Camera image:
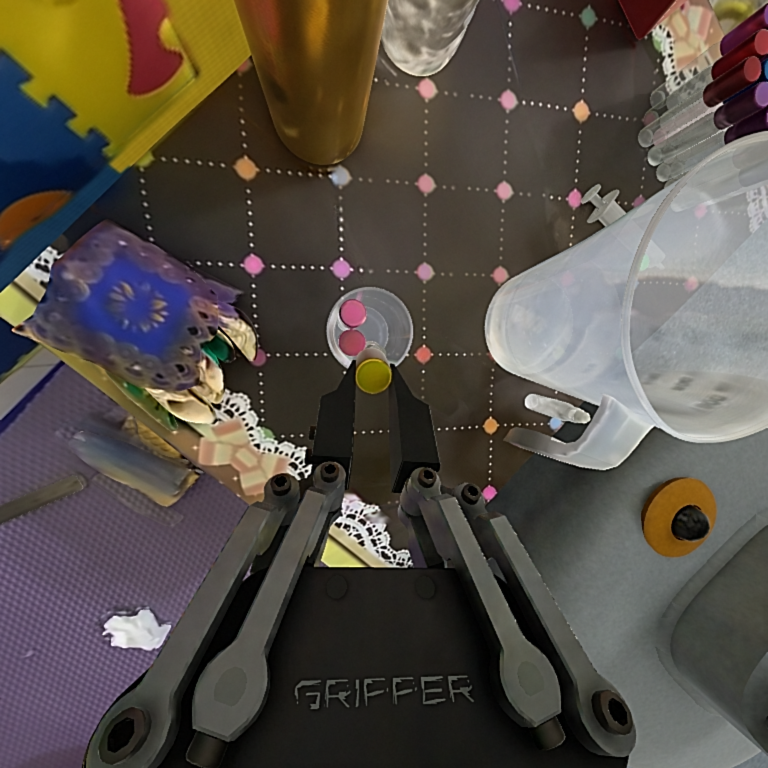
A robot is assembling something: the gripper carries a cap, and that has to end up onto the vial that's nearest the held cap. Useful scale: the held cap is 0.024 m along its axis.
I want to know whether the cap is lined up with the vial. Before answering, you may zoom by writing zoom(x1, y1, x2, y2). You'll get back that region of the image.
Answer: zoom(310, 310, 410, 410)
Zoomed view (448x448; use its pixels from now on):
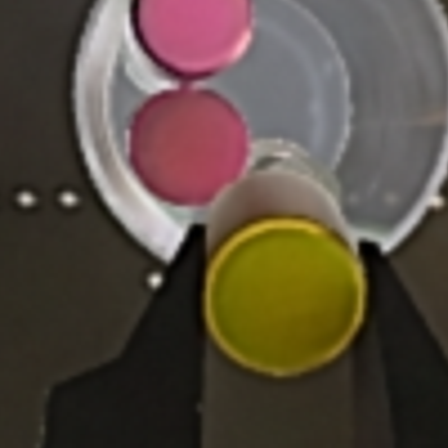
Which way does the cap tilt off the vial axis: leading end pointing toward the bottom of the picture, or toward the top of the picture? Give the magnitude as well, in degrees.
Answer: up, 9.7°
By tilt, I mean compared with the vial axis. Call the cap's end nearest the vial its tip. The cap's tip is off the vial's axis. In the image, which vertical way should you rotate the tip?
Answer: Down
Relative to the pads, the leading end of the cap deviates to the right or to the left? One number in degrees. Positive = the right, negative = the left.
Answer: +0.2
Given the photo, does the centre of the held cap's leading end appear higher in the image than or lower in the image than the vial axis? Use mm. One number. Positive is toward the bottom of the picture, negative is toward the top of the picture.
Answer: +2.9
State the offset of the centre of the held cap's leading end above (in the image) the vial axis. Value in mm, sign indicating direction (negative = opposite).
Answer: -2.9
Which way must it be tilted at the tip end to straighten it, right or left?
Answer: left
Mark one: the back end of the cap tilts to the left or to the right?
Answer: left
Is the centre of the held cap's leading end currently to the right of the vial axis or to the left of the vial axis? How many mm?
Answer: left, 7.7 mm
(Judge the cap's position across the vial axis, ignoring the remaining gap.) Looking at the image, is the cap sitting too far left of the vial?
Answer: Yes
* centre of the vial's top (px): (298, 200)
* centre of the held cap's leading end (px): (273, 240)
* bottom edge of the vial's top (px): (298, 245)
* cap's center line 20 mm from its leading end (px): (283, 288)
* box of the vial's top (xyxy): [255, 156, 341, 244]
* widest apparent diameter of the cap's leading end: 145 px
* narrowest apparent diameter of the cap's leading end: 140 px
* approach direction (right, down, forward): [-0.16, -0.14, 0.98]
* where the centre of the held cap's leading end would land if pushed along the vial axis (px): (244, 222)
